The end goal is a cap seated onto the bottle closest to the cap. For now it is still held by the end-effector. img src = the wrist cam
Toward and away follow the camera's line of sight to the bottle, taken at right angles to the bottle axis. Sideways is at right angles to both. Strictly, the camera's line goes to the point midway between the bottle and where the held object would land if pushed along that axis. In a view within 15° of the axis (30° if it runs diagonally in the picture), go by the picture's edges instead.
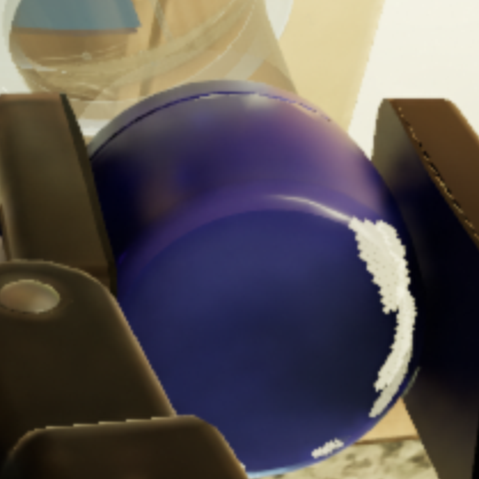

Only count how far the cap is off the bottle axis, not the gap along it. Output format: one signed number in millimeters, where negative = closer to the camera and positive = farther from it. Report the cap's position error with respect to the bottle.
2
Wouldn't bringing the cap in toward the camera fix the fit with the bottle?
Yes
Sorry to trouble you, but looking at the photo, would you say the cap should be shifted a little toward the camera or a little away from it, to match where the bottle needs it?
toward
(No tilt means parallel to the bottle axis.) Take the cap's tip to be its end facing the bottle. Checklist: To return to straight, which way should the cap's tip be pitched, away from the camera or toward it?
The tip should be pitched 21° toward the camera.
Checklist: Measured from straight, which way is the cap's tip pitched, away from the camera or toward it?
The tip is pitched 21° away from the camera.
